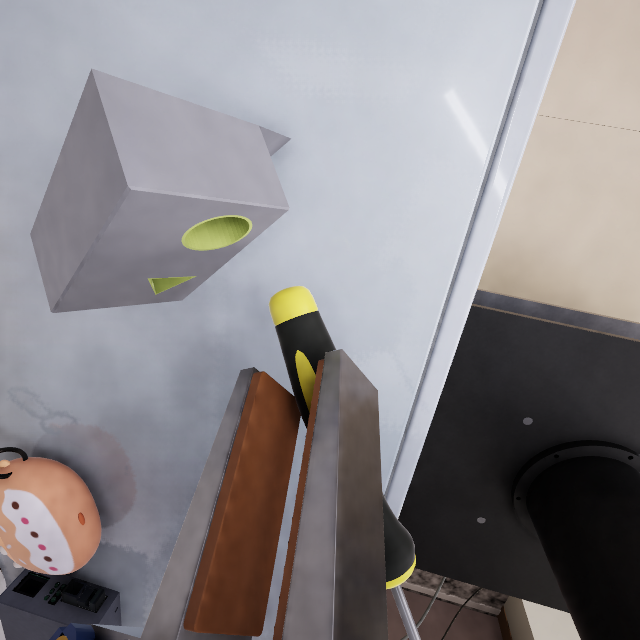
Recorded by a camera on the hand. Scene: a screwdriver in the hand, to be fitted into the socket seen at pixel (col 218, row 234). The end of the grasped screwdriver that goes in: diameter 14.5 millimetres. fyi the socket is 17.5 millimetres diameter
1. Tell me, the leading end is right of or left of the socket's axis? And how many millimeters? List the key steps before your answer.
Leading end at [285, 289], socket at [218, 234]
Gap along the axis ≈ 18.1 mm
Pushed straight in, it lands at [265, 233]
Its miss has a component of 45.2 px right
Scale that way ≈ 3.54 px/mm
Offset = 45.2 / 3.54 = 12.8 mm
Final answer: 12.8 mm right

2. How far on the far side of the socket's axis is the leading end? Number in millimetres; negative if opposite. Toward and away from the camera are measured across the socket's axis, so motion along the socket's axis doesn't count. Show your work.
Leading end at [285, 289], socket at [218, 234]
Gap along the axis ≈ 18.1 mm
Pushed straight in, it lands at [265, 233]
Its miss has a component of 14.2 px farther from the camera
Scale that way ≈ 1.46 px/mm
Offset = 14.2 / 1.46 = 9.7 mm
Final answer: 9.7

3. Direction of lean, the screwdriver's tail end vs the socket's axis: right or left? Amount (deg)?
1° right

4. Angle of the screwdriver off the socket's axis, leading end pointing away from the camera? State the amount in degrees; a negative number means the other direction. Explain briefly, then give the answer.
Leading end at [285, 289]
50 mm back along its center line: [346, 453]
If it were straight, that would be at [346, 456]
The difference has a component of 2.6 px farther from the camera
At about 0.83 px/mm, that's 2.6 / 0.83 = 3.1 mm
Its tail end leans asin(3.1 / 50) = 4° that way, so its leading end points closer to the camera
Final answer: -4
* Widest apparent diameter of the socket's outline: 66 px
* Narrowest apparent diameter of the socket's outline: 28 px
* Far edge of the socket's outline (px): [224, 245]
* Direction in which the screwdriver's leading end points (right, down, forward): [-0.35, -0.93, 0.07]
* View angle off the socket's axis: 65°
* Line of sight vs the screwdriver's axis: 80°
